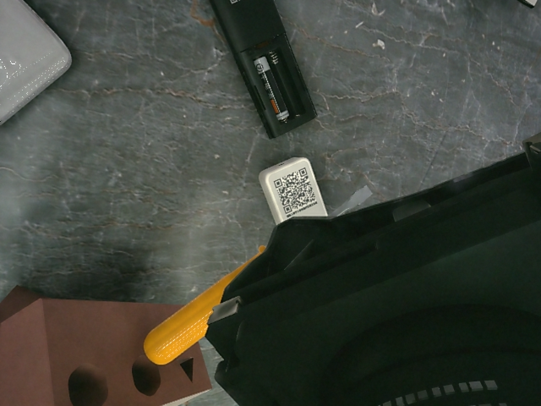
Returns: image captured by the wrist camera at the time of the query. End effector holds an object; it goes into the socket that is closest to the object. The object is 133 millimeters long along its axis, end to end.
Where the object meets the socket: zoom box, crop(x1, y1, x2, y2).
crop(110, 266, 250, 406)
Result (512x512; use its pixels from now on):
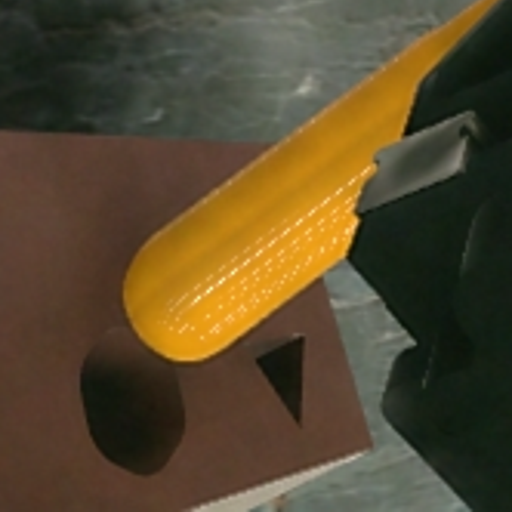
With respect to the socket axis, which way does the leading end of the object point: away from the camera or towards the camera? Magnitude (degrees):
towards, 18 degrees
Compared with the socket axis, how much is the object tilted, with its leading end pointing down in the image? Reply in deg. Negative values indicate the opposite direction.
9
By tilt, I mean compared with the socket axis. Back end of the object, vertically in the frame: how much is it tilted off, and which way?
9°, up
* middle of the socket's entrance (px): x=134, y=399
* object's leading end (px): x=141, y=325
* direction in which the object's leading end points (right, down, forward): [-0.80, 0.58, -0.13]
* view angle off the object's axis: 70 degrees
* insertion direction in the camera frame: [-0.84, 0.50, 0.21]
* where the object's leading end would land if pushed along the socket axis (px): x=112, y=341
